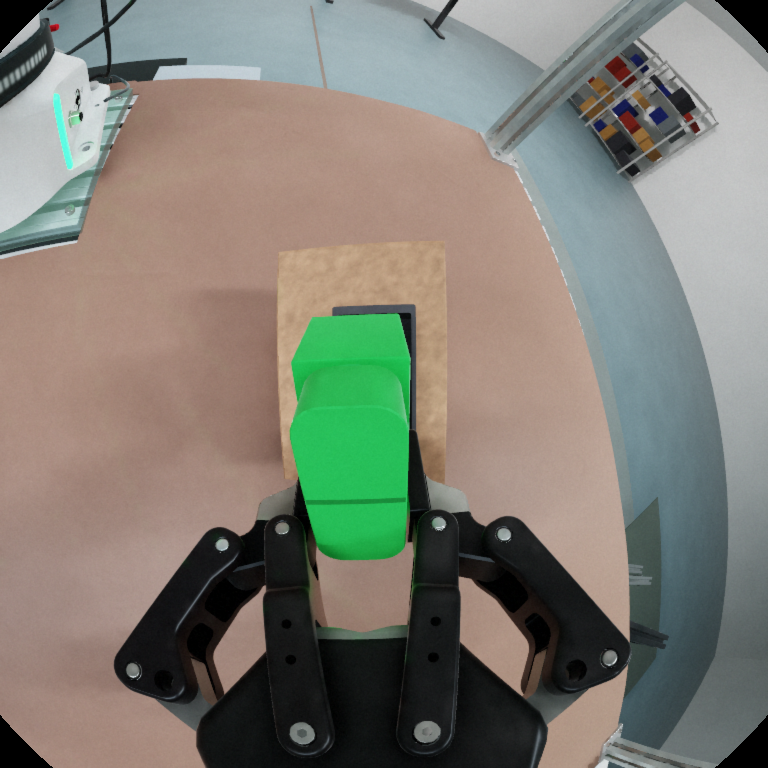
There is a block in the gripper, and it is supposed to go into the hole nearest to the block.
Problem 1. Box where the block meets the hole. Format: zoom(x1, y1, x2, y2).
zoom(140, 210, 500, 570)
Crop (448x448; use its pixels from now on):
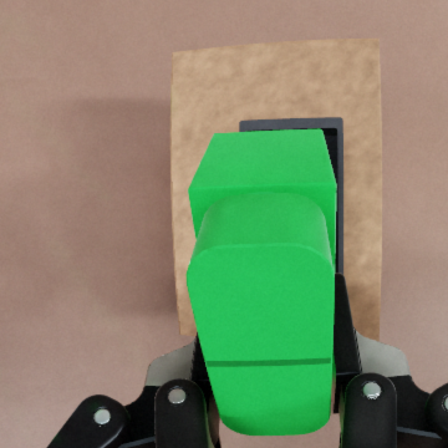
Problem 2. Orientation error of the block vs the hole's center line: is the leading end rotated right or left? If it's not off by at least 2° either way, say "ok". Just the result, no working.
Left
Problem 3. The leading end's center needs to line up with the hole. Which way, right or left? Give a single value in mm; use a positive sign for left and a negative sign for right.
0.0
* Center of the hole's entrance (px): [291, 216]
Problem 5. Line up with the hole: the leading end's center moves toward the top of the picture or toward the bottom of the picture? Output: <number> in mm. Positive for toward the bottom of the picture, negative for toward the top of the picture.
0.1
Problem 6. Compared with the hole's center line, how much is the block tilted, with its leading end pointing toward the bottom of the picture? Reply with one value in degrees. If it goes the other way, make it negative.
-24
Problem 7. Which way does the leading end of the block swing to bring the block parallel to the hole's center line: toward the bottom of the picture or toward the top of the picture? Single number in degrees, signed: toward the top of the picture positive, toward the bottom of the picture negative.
-24
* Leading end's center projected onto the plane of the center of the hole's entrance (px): [291, 216]
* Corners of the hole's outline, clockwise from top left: [244, 130], [337, 127], [337, 302], [248, 299]
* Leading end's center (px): [273, 226]
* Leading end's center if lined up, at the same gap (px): [273, 226]
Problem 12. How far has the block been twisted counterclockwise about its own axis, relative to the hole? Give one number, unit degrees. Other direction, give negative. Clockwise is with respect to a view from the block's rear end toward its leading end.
-1
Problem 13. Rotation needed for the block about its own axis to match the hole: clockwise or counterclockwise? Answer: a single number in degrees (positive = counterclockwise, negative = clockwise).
1
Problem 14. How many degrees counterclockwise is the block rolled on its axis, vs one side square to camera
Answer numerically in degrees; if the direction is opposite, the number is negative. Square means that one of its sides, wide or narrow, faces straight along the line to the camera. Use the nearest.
5
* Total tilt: 26°
